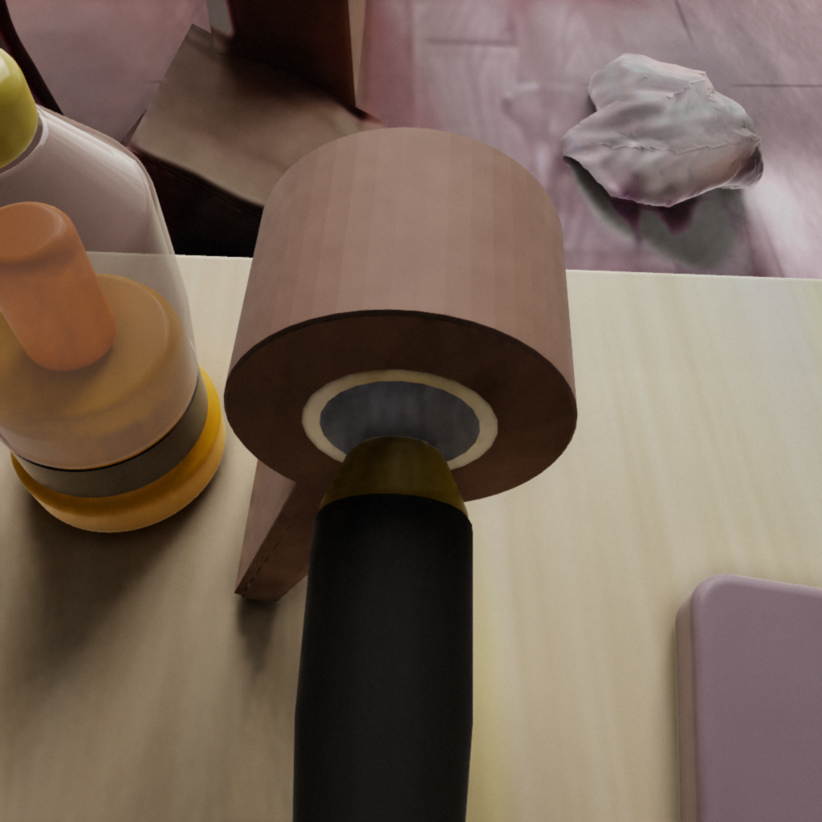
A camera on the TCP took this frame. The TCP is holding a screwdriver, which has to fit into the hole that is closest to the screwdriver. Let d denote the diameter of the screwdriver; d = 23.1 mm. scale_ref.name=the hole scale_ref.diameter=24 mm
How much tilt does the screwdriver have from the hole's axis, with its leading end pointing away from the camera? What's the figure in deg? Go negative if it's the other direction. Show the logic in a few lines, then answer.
If it were straight, the screwdriver would be seen about 59° from end-on
It's seen about 66° from end-on
Its rear end leans 66 - 59 = 7° further from the camera, so its leading end points nearer to the camera
Answer: -7

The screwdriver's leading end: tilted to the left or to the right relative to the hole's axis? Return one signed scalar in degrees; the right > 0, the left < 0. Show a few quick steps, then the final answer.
Leading end at (396,446)
30 mm back along its center line: (387,648)
If it were straight, that would be at (383,641)
The difference has a component of 3.7 px to the right
At about 7.49 px/mm, that's 3.7 / 7.49 = 0.5 mm
Its rear end leans asin(0.5 / 30) = 1° that way, so its leading end points to the left
Answer: -1

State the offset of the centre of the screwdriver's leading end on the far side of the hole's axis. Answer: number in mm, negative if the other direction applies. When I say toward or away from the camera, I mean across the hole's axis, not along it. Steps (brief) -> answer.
Leading end at (396,446), hole at (399,427)
Gap along the axis ≈ 1.5 mm
Pushed straight in, it lands at (397,438)
Its miss has a component of 10.3 px further from the camera
Scale that way ≈ 3.49 px/mm
Offset = 10.3 / 3.49 = 3.0 mm
Answer: 3.0
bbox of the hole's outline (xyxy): [319, 380, 479, 467]
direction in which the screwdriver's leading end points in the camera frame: [0.04, -0.89, 0.45]
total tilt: 7°
